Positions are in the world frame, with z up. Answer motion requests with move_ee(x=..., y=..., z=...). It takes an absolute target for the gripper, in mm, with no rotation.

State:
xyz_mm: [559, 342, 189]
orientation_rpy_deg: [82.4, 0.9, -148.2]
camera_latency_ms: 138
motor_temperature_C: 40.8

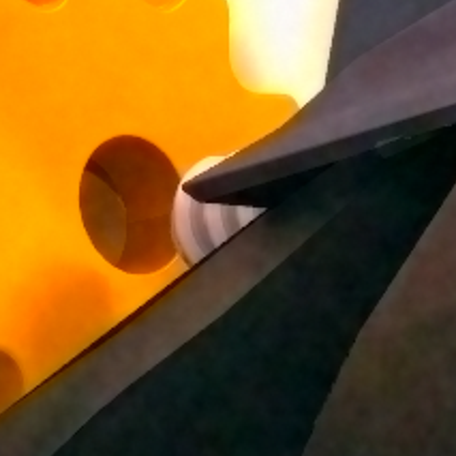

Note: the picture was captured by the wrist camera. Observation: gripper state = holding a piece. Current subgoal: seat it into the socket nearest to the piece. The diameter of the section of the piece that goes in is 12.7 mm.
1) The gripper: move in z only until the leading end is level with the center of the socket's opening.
move_ee(x=559, y=342, z=177)
